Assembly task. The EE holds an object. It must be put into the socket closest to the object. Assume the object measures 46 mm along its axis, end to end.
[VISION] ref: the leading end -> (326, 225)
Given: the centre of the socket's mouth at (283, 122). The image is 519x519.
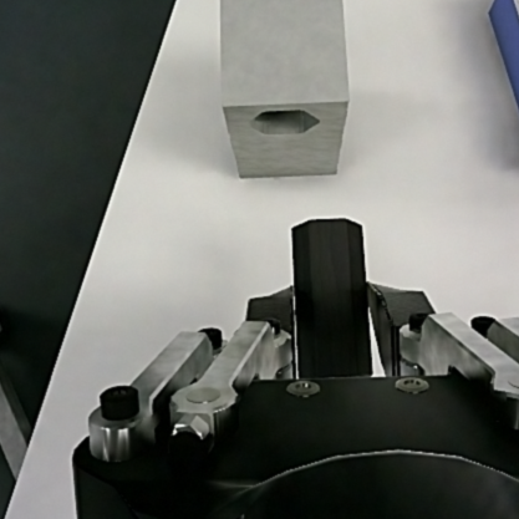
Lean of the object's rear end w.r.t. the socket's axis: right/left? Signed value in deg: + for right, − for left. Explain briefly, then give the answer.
Leading end at (326, 225)
30 mm back along its center line: (332, 322)
If it were straight, that would be at (332, 322)
The difference has a component of 0.2 px right
At about 3.34 px/mm, that's 0.2 / 3.34 = 0.1 mm
Its rear end leans asin(0.1 / 30) = 0° that way
=> 0
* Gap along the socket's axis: 34.9 mm
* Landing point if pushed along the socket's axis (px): (320, 120)
